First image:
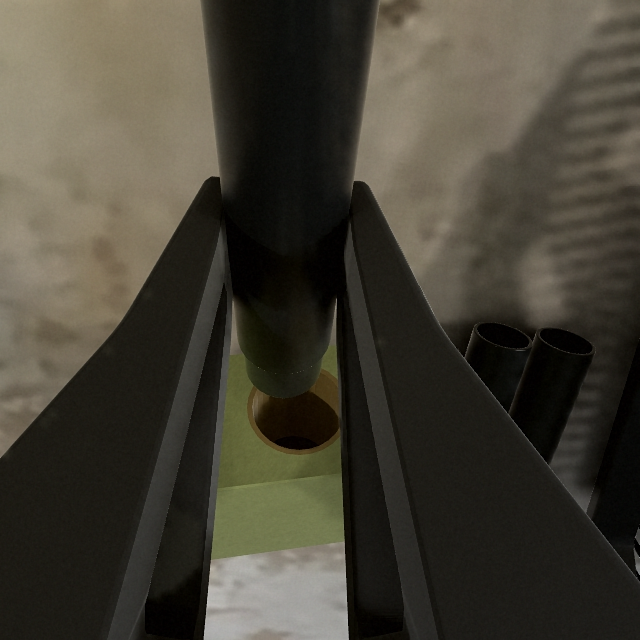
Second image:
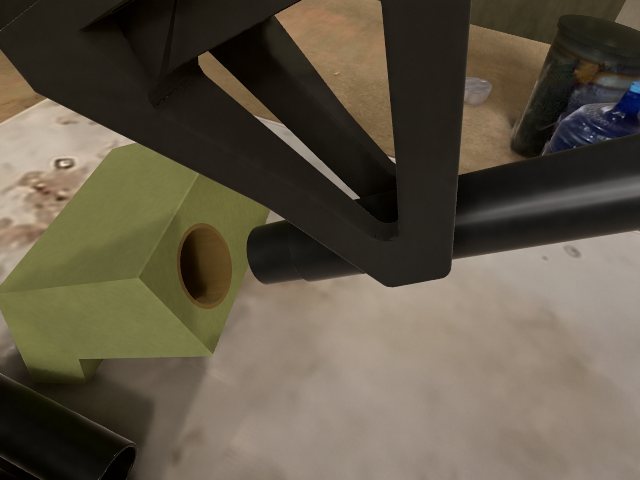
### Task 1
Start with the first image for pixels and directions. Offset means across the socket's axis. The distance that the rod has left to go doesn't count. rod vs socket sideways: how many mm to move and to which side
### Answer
3.7 mm, right
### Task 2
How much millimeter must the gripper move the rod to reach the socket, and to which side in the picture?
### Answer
3.7 mm to the right
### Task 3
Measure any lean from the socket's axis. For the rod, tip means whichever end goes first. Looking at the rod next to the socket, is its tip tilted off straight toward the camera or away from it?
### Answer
Its tip is tilted off away from the camera.
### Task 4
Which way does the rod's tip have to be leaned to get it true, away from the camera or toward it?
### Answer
Toward
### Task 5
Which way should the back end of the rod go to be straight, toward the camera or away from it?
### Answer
Away from the camera, by 4.1°.
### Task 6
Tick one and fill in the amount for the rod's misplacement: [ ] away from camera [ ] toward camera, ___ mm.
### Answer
Away from camera, 1.5 mm
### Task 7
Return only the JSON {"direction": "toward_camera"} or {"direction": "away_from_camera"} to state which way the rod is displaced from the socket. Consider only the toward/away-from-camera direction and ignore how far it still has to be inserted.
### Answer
{"direction": "away_from_camera"}
